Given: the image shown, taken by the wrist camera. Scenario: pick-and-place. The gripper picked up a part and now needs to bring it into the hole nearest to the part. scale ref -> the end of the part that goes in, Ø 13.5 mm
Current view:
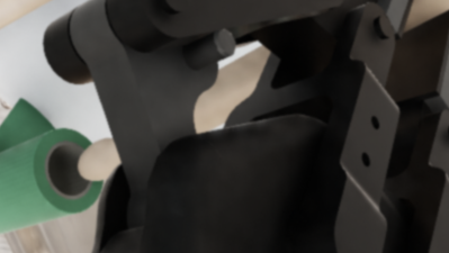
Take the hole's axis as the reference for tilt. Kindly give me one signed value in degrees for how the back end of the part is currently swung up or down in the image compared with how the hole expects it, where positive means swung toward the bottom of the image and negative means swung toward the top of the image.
-7°
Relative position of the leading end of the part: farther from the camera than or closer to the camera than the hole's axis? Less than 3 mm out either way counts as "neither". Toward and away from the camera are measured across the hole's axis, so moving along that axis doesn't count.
neither
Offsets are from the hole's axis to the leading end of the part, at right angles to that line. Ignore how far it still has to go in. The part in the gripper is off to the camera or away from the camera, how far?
Away from the camera, 1.9 mm.
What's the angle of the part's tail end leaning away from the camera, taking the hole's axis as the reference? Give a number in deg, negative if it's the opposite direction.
13
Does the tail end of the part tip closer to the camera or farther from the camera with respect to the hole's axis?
farther
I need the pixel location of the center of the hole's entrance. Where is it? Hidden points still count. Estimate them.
(69, 169)
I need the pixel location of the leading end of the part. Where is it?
(82, 170)
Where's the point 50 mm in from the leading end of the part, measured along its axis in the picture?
(193, 111)
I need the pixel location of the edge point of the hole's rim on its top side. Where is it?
(61, 145)
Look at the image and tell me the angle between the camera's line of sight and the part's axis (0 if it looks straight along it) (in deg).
51°
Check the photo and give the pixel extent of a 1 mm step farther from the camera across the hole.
2.3
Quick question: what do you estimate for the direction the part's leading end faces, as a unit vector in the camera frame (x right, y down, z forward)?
[-0.75, 0.43, 0.50]
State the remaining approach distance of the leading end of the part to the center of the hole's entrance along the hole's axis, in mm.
4.3 mm
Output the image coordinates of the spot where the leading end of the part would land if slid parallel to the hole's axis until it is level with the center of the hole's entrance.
(75, 173)
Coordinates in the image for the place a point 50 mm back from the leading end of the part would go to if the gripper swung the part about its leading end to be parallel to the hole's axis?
(181, 137)
